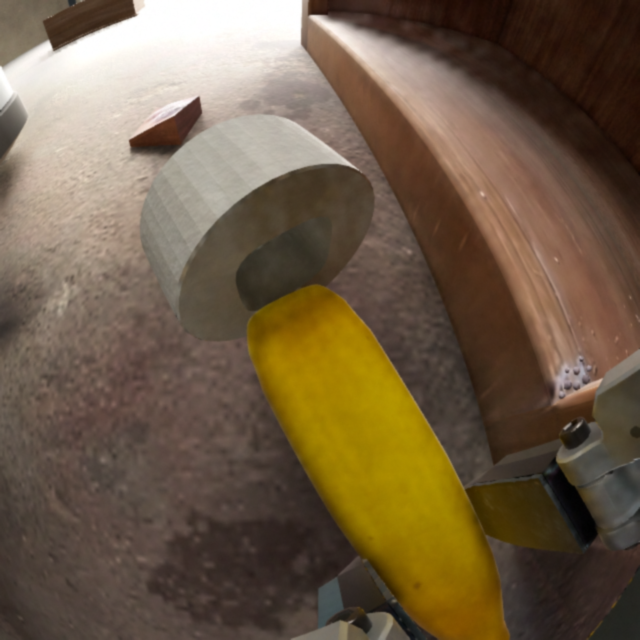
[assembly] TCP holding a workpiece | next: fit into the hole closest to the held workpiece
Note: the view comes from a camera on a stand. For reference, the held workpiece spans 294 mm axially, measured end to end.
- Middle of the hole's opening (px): [287, 267]
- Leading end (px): [283, 308]
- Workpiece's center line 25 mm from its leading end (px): [328, 388]
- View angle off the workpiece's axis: 73 degrees
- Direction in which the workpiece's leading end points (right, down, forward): [-0.49, -0.85, 0.21]
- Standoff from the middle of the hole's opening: 9 mm
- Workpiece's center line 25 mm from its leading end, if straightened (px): [339, 380]
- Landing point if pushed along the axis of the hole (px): [265, 284]
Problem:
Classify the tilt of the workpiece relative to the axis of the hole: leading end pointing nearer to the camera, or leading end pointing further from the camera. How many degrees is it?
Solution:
Nearer, 5 degrees
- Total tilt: 10 degrees
